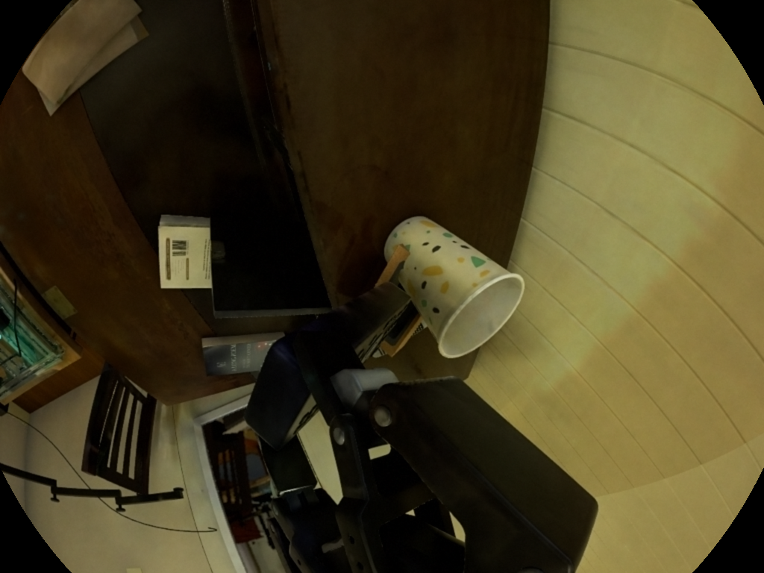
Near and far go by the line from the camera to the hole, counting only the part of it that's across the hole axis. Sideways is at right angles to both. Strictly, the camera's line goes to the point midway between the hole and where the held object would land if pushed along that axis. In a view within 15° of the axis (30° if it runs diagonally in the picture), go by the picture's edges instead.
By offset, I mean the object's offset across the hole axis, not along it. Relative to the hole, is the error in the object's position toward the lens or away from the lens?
Away from the lens

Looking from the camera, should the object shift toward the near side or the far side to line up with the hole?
Near side

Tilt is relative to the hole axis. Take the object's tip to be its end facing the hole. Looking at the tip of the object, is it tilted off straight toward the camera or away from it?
Away
